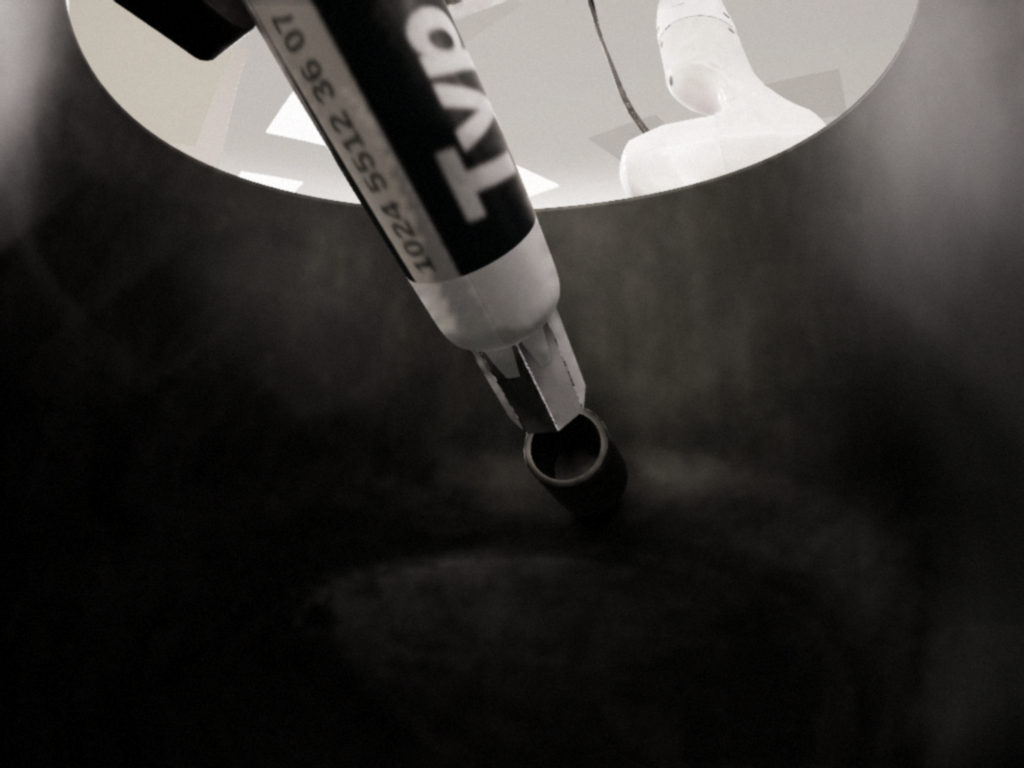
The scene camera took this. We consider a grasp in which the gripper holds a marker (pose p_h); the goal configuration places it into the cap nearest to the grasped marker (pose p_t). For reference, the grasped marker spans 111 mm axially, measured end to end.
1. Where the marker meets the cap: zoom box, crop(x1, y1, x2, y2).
crop(370, 230, 720, 580)
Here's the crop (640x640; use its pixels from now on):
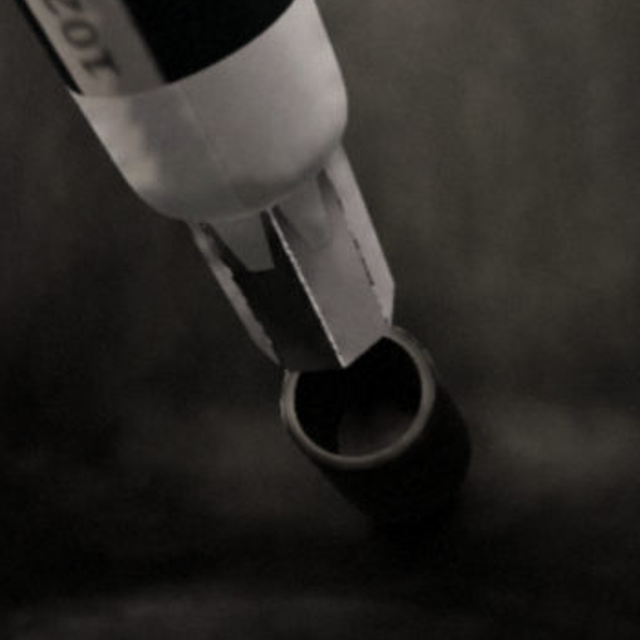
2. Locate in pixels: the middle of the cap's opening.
(356, 393)
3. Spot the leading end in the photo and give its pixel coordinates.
(324, 313)
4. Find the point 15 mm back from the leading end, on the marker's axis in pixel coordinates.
(263, 187)
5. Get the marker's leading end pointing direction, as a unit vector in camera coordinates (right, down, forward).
[0.36, 0.65, 0.67]
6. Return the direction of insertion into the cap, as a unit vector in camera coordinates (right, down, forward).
[0.33, 0.43, 0.84]
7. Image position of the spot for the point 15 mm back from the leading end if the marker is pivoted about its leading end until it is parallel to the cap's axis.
(269, 231)
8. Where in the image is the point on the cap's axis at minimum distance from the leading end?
(322, 346)
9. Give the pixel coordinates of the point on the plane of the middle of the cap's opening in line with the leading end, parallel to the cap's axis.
(358, 364)
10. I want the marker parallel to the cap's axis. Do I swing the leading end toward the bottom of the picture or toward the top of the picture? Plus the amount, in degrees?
16 deg up
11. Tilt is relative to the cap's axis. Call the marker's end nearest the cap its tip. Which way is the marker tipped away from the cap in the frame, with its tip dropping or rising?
dropping
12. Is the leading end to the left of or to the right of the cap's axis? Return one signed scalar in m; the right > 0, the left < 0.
0.000
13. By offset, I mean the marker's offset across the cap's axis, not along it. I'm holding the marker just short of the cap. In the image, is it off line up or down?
up
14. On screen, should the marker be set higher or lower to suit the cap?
lower
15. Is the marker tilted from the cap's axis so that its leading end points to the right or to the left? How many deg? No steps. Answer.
2 deg right
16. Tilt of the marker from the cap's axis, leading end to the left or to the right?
Right
